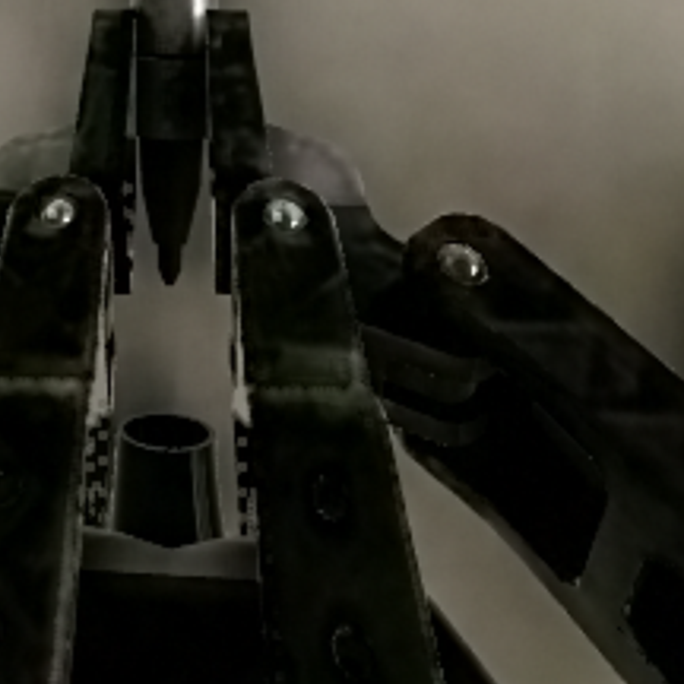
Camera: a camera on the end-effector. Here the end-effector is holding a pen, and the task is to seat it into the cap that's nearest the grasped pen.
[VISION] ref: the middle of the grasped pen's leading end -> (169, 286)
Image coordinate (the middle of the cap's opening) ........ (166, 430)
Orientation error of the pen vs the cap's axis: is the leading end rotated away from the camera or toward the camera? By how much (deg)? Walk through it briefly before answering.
If it were straight, the pen would be seen about 79° from end-on
It's seen about 72° from end-on
Its rear end leans 79 - 72 = 7° toward the camera, so its leading end points away from the camera
=> Away, 7 deg
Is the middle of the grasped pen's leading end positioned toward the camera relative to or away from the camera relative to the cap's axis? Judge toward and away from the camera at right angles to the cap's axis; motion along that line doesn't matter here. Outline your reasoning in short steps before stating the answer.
Leading end at (169, 286), cap at (166, 430)
Gap along the axis ≈ 21.1 mm
Pushed straight in, it lands at (166, 442)
Its miss has a component of 11.3 px toward the camera
Scale that way ≈ 2.51 px/mm
Offset = 11.3 / 2.51 = 4.5 mm
=> Toward
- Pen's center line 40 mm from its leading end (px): (172, 32)
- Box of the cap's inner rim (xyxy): [123, 415, 209, 448]
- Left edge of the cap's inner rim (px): (123, 428)
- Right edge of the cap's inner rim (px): (209, 433)
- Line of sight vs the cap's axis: 72 deg
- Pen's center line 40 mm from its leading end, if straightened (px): (174, 33)
